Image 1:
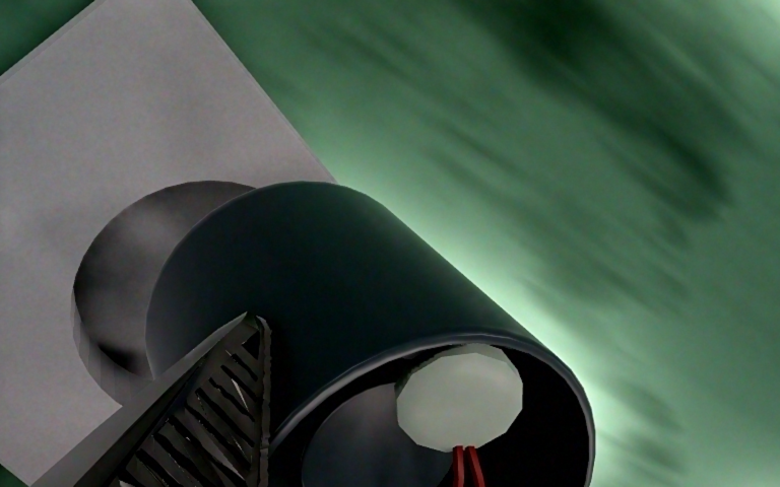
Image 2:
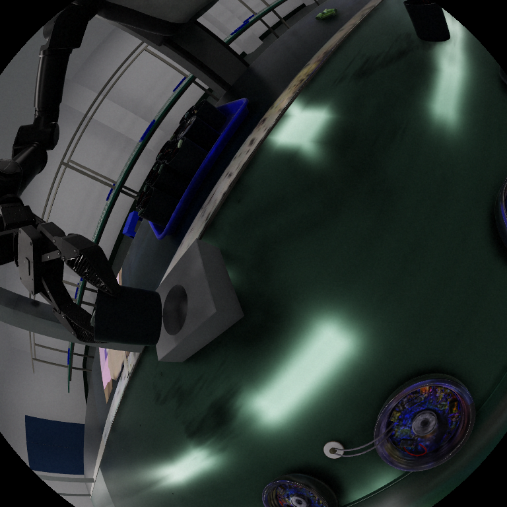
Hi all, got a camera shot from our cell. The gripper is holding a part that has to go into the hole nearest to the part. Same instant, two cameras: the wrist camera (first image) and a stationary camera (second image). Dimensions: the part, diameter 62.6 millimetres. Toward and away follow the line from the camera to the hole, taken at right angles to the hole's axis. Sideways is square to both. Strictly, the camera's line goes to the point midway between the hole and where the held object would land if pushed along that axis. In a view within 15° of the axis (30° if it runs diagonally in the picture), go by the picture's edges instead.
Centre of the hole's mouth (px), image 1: (209, 308)
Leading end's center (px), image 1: (289, 312)
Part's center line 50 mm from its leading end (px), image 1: (377, 444)
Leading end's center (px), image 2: (155, 318)
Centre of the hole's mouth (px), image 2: (173, 309)
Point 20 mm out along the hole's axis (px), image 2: (159, 306)
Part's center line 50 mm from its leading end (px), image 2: (112, 313)
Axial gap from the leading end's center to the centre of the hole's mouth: 26 mm
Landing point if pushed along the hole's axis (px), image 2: (174, 322)
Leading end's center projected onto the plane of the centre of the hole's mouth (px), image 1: (267, 276)
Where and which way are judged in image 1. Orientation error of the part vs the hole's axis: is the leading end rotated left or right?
Left
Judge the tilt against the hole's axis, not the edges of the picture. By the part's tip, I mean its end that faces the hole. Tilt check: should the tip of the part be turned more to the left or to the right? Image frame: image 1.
right
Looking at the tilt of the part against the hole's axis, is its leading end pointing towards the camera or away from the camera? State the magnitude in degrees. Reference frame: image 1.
Towards, 9 deg
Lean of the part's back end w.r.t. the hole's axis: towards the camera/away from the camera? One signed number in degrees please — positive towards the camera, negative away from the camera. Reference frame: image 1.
-9
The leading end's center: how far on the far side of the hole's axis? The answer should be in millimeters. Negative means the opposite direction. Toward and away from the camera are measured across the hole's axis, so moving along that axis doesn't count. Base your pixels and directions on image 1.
-1
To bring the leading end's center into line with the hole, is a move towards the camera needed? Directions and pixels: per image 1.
No
